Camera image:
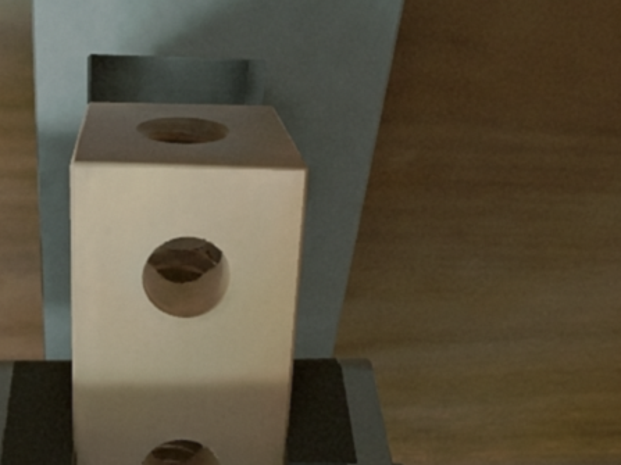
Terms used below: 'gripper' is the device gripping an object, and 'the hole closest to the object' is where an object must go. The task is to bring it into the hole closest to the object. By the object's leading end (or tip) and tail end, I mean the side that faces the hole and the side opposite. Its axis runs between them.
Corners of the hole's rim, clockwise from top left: (87, 53), (267, 59), (235, 333), (86, 334)

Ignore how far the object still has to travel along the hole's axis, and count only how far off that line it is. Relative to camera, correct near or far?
Near
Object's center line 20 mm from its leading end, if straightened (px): (183, 365)
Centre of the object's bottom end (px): (175, 278)
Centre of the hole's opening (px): (169, 209)
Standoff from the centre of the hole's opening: 18 mm
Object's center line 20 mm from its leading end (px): (180, 341)

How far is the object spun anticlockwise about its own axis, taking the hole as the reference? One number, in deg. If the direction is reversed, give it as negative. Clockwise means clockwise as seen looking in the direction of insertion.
1.0

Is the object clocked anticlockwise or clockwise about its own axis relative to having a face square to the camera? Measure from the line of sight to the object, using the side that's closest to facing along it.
Clockwise
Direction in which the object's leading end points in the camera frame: [-0.07, -0.30, 0.95]
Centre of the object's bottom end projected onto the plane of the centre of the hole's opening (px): (170, 217)

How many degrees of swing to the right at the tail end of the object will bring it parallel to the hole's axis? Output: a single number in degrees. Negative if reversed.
0.2

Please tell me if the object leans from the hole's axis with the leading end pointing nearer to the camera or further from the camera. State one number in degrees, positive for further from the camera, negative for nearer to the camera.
12.9

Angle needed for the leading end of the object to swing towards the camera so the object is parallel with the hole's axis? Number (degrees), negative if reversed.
12.9
